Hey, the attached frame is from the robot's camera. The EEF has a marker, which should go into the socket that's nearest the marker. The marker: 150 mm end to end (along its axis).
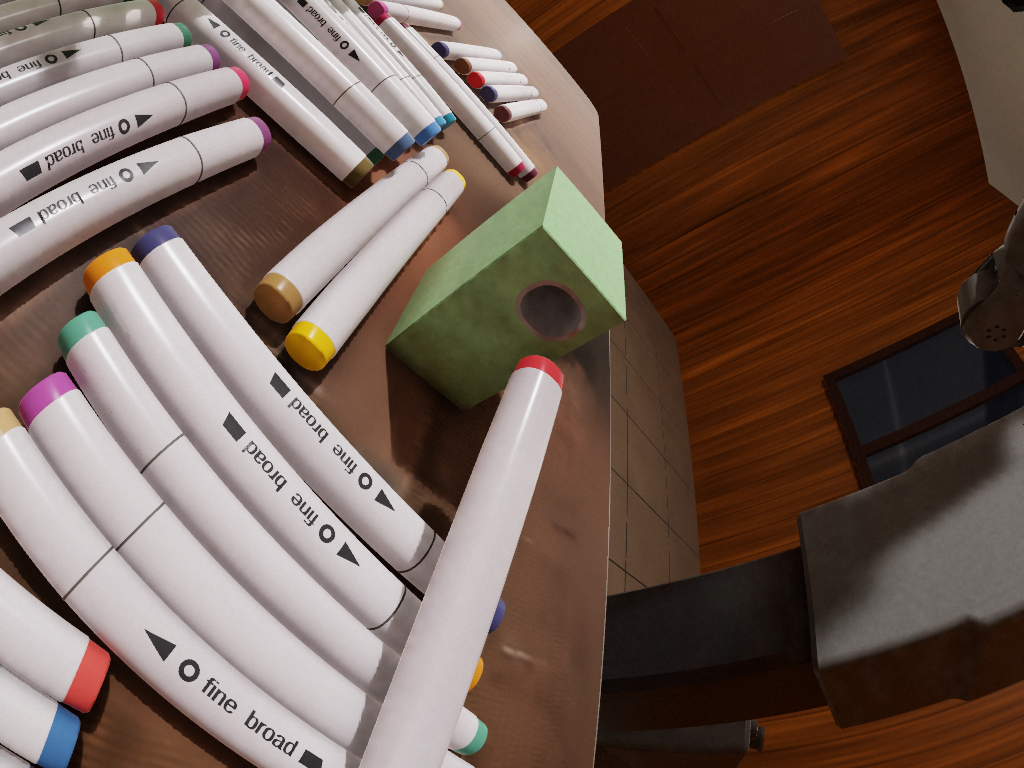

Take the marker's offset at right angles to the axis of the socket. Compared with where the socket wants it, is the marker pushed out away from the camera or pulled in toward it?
Pushed out
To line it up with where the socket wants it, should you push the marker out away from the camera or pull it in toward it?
Pull in
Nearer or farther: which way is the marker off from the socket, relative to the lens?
Farther
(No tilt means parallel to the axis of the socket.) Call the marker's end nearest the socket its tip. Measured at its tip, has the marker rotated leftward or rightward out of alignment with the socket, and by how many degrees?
Rightward, 7°
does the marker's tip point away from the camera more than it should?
no
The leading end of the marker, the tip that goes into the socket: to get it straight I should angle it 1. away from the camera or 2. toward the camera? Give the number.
1
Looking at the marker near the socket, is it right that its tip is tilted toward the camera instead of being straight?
Yes
